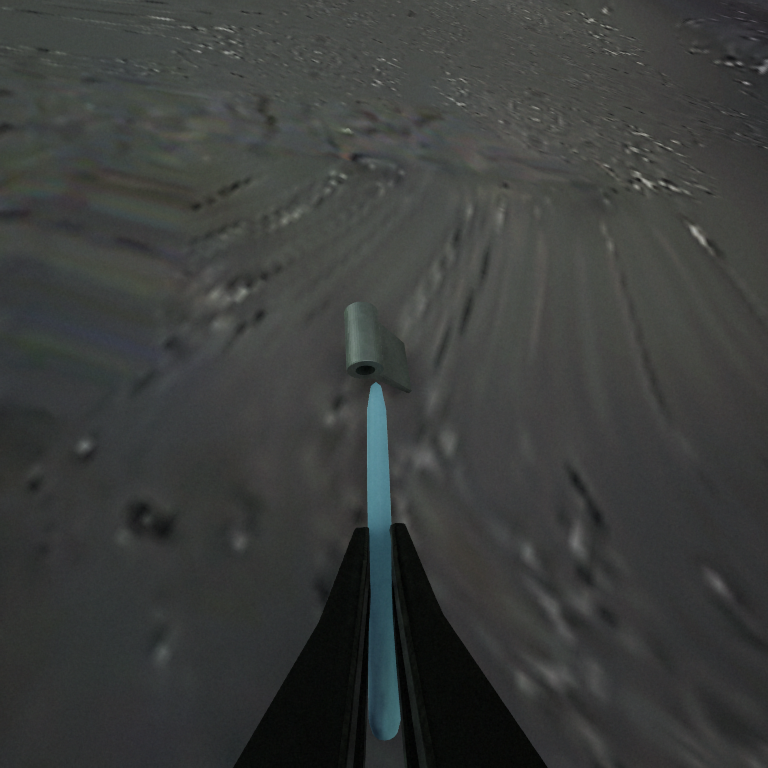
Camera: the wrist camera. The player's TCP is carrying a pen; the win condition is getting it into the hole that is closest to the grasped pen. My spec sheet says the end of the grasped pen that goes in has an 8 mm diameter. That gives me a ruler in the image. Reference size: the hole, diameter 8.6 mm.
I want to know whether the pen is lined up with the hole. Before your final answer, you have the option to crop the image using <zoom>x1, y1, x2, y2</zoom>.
<zoom>330, 360, 440, 470</zoom>
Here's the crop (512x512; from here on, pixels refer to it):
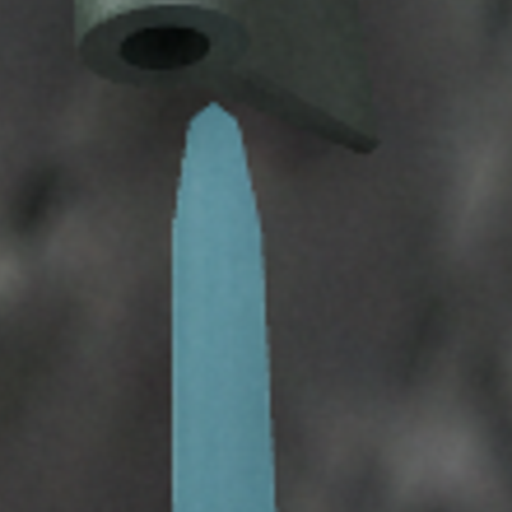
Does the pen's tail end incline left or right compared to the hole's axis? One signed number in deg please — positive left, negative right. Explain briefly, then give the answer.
Leading end at (212, 101)
30 mm back along its center line: (221, 427)
If it were straight, that would be at (242, 422)
The difference has a component of 21.0 px left
At about 11.85 px/mm, that's 21.0 / 11.85 = 1.8 mm
Its tail end leans asin(1.8 / 30) = 3° that way, so its leading end points right
Final answer: +3
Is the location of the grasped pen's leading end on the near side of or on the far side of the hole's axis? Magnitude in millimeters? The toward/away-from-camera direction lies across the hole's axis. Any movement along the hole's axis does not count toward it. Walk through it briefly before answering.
Leading end at (212, 101), hole at (164, 48)
Gap along the axis ≈ 5.3 mm
Pushed straight in, it lands at (208, 52)
Its miss has a component of 7.8 px to the far side
Scale that way ≈ 5.0 px/mm
Offset = 7.8 / 5.0 = 1.6 mm
Final answer: Far side, 1.6 mm
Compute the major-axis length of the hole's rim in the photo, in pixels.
91 px
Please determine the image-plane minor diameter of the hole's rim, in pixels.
44 px
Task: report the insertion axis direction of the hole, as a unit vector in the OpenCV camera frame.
[-0.10, -0.90, 0.43]
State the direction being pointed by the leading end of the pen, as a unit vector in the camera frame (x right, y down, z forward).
[-0.04, -0.93, 0.37]
